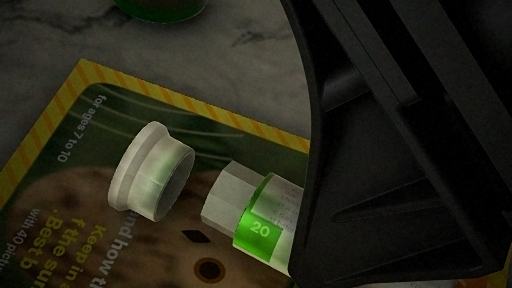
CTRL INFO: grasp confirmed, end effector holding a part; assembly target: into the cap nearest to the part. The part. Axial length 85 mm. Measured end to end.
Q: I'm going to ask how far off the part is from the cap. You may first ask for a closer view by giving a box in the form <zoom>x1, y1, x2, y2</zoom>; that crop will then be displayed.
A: <zoom>100, 40, 330, 270</zoom>
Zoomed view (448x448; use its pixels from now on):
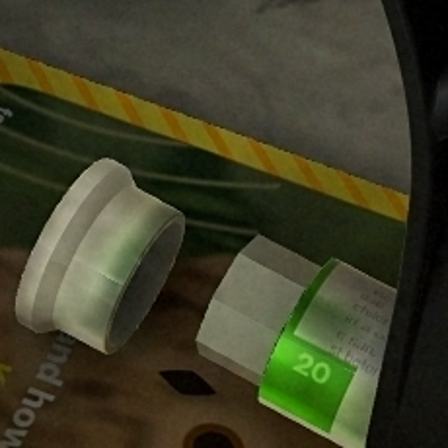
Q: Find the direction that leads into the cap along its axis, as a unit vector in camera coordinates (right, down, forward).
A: [-0.88, -0.46, 0.16]
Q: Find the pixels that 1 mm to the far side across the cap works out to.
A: 1.2
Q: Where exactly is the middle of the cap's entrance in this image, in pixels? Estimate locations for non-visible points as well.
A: (145, 283)
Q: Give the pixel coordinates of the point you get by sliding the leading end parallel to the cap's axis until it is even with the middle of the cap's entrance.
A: (157, 256)
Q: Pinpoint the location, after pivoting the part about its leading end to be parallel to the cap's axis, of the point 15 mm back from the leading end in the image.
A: (302, 333)
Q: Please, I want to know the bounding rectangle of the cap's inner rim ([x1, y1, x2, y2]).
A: [109, 221, 181, 345]
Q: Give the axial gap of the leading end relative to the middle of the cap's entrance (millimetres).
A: 14.6 mm
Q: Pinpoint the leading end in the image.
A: (228, 293)
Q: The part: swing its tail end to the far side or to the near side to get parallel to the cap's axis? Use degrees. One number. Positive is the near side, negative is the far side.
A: -0.9
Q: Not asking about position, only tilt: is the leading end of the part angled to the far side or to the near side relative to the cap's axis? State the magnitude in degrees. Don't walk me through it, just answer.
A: far side, 0.9 degrees
